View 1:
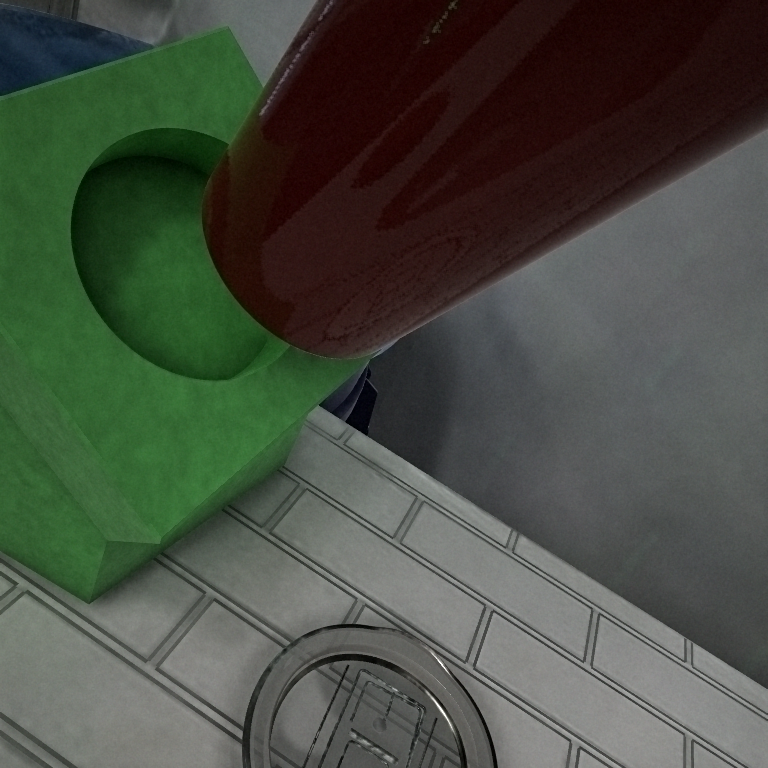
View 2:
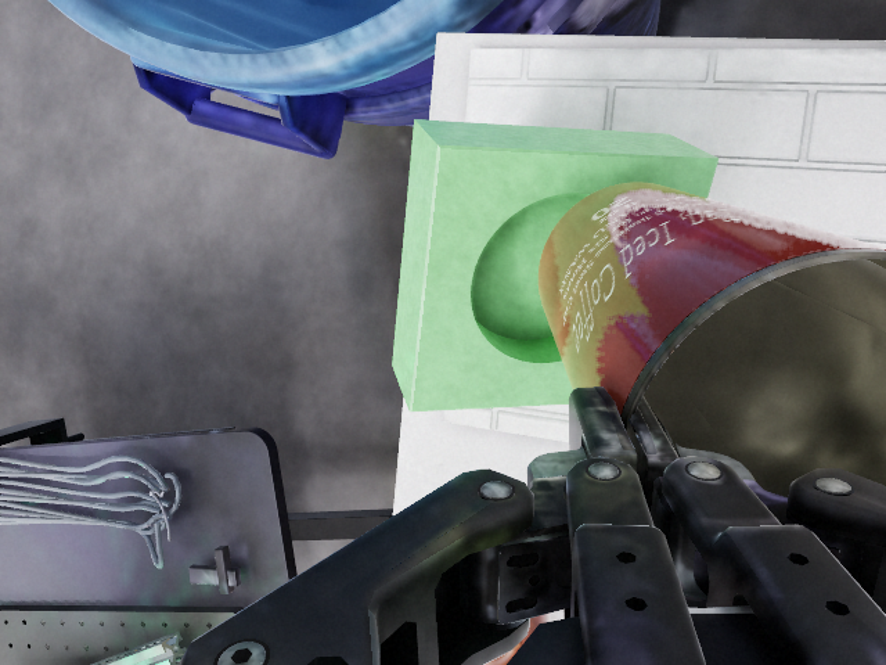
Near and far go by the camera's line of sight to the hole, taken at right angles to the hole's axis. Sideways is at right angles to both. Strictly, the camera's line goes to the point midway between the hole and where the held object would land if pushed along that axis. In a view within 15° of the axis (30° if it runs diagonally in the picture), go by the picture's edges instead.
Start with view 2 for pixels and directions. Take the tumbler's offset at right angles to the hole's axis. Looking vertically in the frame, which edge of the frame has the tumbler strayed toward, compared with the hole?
The top edge
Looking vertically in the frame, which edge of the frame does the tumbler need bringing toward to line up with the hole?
The bottom edge
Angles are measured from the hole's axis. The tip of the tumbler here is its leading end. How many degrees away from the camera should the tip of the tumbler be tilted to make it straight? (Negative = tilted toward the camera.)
-14.0°
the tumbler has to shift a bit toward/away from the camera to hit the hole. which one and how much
toward, 2.1 mm
